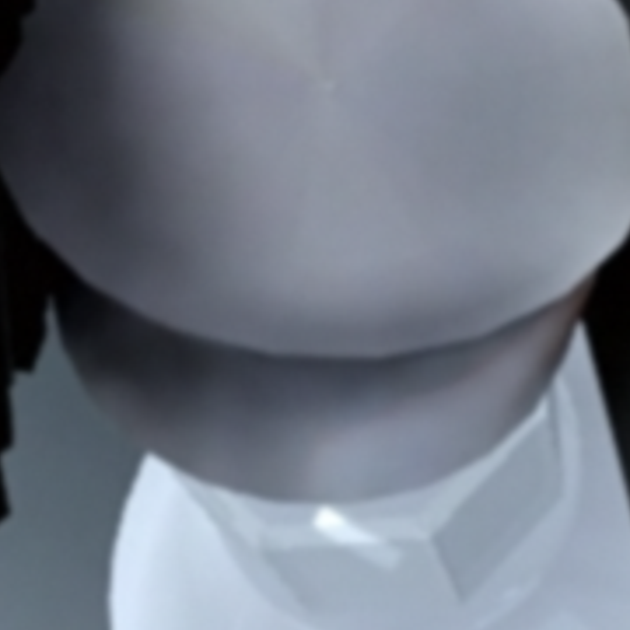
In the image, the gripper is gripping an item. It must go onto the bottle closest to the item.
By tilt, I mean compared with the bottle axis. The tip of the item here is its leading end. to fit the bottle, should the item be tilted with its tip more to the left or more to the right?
right
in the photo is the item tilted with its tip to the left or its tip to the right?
left
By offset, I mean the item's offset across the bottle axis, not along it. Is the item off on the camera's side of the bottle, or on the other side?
the other side
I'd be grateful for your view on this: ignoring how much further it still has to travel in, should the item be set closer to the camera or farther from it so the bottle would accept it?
closer
